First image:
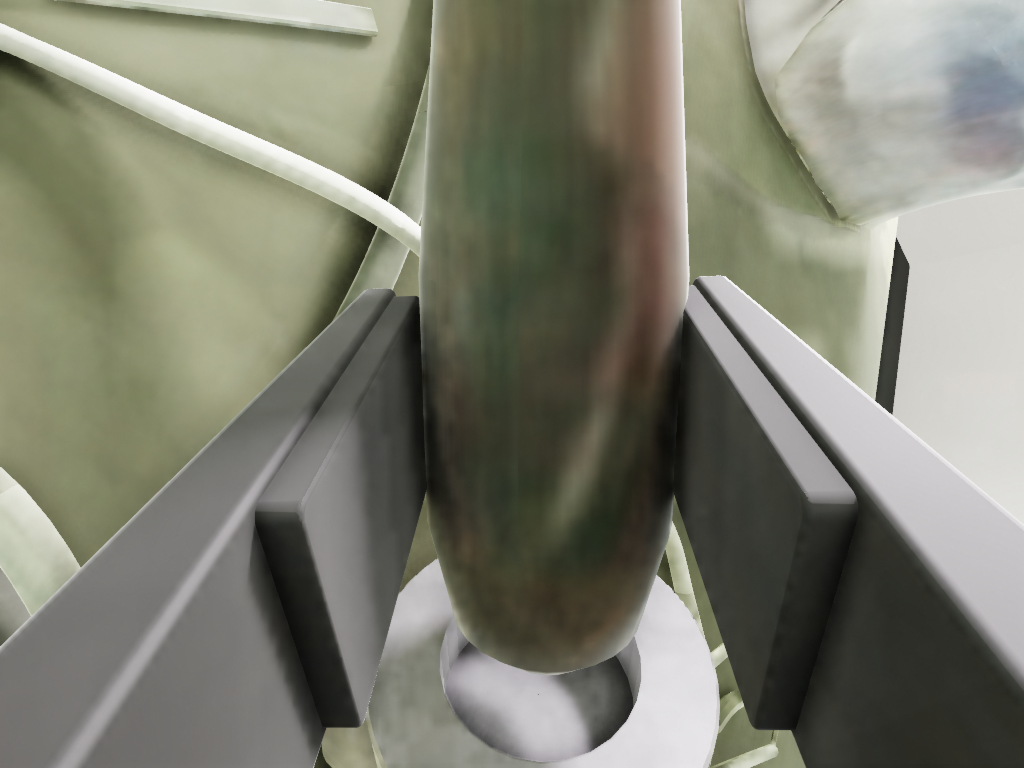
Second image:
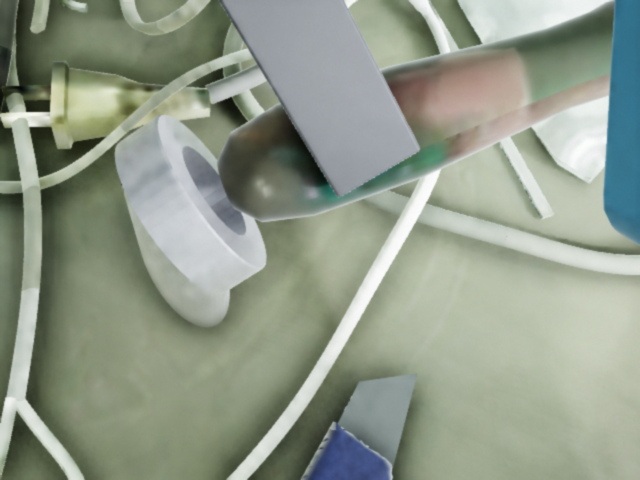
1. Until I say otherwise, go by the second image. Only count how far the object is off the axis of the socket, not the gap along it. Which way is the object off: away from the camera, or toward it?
toward

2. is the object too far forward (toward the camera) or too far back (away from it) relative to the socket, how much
too far forward, 0.7 mm

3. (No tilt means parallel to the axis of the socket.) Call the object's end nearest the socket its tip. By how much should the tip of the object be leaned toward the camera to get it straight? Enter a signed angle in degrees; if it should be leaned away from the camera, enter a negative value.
-4.0°

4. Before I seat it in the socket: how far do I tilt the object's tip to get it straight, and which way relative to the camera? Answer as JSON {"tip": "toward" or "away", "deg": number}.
{"tip": "away", "deg": 4.0}

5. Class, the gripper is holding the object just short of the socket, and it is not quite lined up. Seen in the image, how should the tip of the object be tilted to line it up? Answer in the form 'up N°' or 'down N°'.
down 14.1°

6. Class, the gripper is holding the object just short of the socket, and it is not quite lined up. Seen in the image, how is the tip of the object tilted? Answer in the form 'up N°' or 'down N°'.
up 14.1°

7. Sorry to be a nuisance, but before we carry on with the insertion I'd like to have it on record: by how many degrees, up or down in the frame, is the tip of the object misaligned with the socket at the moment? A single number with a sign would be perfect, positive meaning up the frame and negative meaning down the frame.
+14.1°
